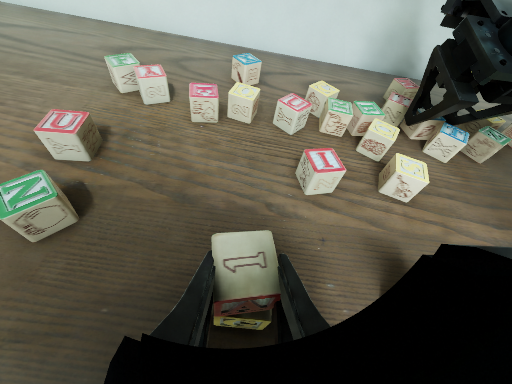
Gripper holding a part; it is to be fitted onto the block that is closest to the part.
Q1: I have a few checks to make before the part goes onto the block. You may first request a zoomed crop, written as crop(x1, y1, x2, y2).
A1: crop(170, 230, 300, 360)
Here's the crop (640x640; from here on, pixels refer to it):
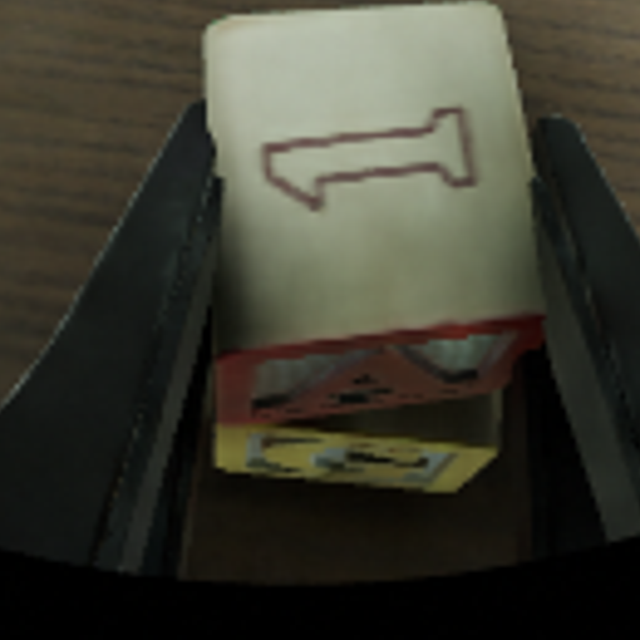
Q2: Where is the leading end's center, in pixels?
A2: (346, 260)
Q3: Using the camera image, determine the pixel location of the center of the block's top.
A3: (373, 282)
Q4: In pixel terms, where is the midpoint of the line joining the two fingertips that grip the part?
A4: (377, 143)
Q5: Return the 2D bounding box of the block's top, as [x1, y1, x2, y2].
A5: [217, 135, 503, 452]
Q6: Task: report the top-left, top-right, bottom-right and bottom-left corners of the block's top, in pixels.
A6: (263, 135), (503, 163), (498, 452), (217, 424)
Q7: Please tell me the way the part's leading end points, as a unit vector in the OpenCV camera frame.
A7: [-0.15, 0.62, 0.77]
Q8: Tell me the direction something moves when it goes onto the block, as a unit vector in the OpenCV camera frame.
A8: [-0.14, 0.62, 0.77]
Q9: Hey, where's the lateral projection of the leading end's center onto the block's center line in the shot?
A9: (375, 277)
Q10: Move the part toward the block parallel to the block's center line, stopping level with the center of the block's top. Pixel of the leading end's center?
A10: (344, 265)
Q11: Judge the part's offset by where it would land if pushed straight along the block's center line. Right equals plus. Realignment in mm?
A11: 4 mm
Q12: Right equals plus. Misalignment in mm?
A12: -4 mm
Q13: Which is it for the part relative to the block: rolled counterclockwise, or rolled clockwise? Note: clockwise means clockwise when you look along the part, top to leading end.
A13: Counterclockwise
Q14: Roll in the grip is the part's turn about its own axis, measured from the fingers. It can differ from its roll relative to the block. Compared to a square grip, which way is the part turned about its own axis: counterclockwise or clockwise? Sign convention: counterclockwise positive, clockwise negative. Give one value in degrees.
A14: 9
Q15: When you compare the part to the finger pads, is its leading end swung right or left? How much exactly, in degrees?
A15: Left, 3 deg
